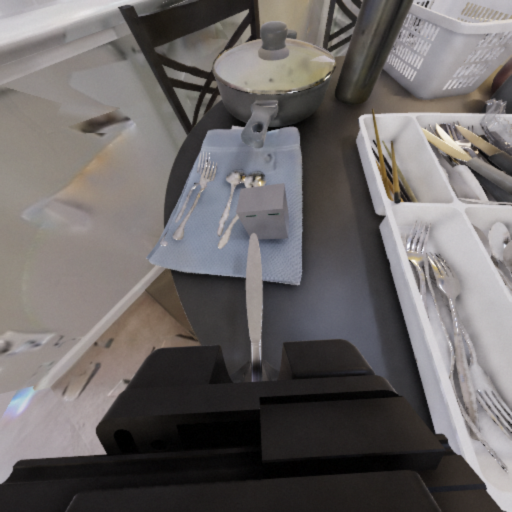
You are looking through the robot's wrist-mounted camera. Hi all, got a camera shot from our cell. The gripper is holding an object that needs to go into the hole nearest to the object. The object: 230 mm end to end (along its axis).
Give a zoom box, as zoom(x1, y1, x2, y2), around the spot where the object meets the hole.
zoom(190, 180, 290, 280)
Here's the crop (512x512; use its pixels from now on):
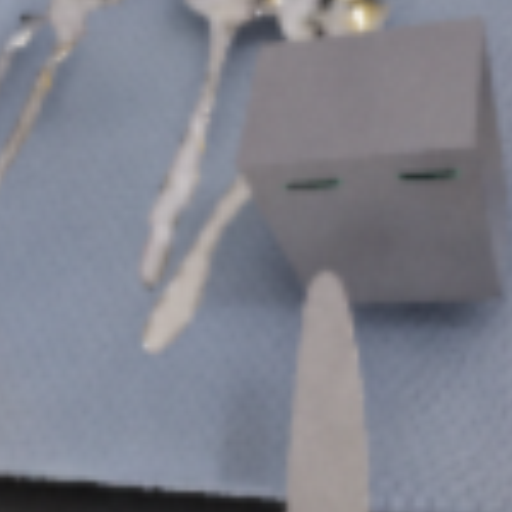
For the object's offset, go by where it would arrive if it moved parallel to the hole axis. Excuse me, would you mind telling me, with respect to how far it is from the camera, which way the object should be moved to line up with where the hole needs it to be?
Nearer the camera
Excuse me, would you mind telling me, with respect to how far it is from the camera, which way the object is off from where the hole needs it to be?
Too far from the camera
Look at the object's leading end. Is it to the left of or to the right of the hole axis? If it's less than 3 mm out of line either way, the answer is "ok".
right
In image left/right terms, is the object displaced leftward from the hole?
No
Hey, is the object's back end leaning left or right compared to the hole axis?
right
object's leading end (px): (325, 273)
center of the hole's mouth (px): (312, 184)
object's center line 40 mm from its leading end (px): (329, 435)
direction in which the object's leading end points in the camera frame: [-0.03, -0.92, 0.40]
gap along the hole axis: 19.5 mm
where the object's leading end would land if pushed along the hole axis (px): (335, 204)
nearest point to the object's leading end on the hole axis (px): (301, 255)
